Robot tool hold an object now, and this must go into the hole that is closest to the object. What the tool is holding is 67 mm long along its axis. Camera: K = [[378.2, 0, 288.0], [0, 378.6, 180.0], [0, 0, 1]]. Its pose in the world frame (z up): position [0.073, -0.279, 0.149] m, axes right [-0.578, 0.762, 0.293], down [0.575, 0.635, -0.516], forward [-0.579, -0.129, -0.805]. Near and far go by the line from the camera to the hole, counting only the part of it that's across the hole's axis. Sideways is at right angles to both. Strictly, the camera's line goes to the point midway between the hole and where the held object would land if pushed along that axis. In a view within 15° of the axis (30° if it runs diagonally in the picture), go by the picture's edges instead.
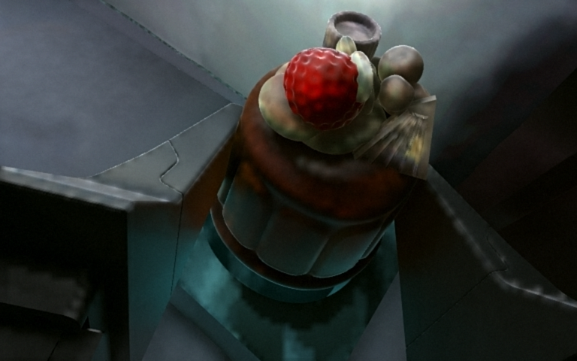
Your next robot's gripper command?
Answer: Swing the object's upper end 4.0° right, pivoting on its bottom. Move the object 1 mm left and 1 mm toward the camera. Then push it straight in.
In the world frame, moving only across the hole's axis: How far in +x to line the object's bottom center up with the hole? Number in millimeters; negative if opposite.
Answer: 1
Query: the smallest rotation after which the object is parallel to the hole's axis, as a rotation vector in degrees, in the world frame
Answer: [-4, 0, 0]
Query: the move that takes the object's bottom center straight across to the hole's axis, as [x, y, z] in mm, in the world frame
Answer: [0.7, -0.6, 0.0]
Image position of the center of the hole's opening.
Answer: [291, 214]
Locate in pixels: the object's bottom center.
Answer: [300, 204]
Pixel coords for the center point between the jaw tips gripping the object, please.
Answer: [317, 142]
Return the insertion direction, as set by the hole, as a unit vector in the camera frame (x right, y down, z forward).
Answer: [-0.29, 0.52, 0.81]
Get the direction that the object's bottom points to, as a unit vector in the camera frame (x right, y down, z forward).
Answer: [-0.24, 0.55, 0.80]
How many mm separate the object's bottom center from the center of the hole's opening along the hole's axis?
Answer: 8 mm
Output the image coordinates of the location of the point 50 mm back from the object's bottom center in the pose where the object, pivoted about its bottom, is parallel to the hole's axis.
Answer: [362, 113]
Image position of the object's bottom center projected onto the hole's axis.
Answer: [297, 204]
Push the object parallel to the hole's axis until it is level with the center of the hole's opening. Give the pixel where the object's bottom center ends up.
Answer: [293, 214]
